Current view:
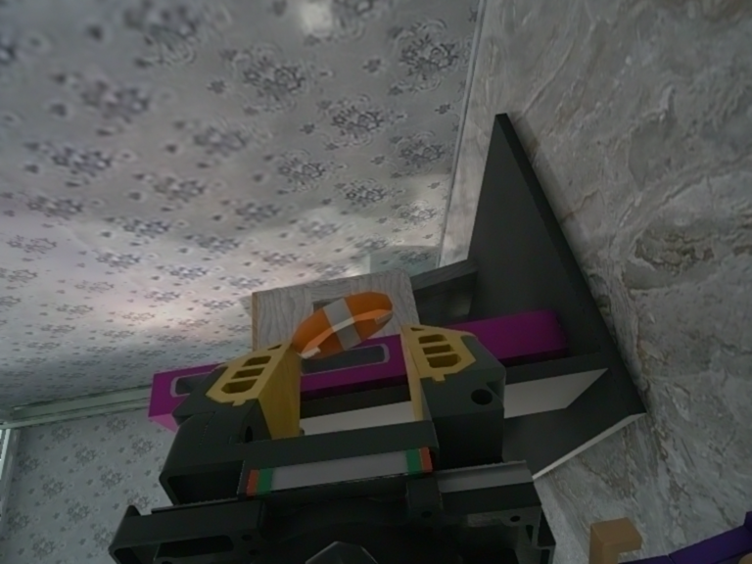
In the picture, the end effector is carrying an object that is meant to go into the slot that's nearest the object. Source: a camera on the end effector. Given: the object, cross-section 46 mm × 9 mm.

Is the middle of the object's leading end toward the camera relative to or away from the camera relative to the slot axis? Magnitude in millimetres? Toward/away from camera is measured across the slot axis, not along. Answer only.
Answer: Toward, 4.7 mm
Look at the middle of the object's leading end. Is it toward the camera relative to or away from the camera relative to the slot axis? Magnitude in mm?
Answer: Toward, 4.7 mm
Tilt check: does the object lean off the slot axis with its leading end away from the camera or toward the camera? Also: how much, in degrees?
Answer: Away, 10.8°
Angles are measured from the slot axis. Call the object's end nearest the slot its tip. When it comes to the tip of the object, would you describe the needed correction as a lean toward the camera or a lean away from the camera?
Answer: Toward
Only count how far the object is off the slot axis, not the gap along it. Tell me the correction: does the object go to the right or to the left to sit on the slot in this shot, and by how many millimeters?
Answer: To the left, 6.6 millimeters
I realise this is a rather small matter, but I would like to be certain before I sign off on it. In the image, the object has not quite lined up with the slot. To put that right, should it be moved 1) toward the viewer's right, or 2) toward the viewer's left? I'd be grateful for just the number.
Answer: 2
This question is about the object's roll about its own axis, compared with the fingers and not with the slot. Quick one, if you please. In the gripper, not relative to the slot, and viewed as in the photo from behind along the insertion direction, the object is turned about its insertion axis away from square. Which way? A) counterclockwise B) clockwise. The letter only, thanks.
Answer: A
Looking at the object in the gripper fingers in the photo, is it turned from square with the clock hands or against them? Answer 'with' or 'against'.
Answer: against
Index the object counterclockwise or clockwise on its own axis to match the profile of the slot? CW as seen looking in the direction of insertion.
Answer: Clockwise
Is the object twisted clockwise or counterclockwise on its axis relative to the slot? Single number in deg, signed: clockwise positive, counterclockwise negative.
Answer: -16.8
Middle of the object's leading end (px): (349, 339)
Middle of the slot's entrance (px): (342, 359)
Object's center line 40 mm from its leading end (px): (339, 315)
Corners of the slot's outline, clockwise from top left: (300, 358), (382, 344), (385, 361), (301, 375)
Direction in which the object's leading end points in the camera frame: [0.05, 0.36, 0.93]
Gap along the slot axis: 32.0 mm
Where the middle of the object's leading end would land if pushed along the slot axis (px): (356, 363)
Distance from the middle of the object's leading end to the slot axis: 8.1 mm
